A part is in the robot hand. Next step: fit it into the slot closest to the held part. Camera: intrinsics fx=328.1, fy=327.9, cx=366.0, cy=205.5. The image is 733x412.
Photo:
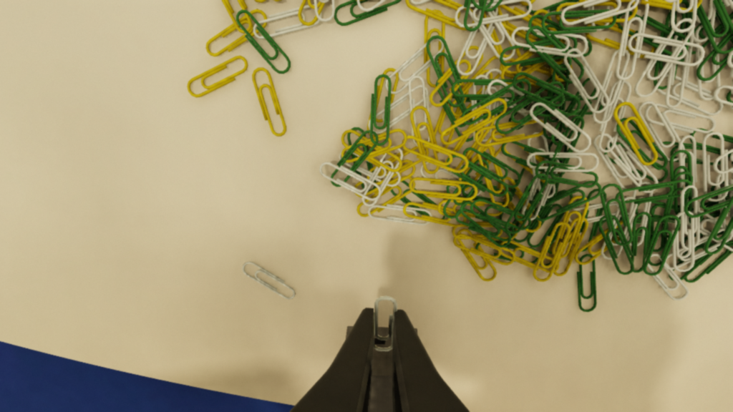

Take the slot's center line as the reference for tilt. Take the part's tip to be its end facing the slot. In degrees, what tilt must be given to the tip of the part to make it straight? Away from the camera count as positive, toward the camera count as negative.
-6°

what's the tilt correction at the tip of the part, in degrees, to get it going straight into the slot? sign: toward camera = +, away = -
+6°

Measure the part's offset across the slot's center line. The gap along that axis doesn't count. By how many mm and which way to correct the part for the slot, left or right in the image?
4 mm left

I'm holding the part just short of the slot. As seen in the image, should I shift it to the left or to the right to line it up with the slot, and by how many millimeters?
To the left, 4 mm

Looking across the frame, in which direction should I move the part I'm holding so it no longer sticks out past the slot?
To the left.

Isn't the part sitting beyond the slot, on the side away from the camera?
No

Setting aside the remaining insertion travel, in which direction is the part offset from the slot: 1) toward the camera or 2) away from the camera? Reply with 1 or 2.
1

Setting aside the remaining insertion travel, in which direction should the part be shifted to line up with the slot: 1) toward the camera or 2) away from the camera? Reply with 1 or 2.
2
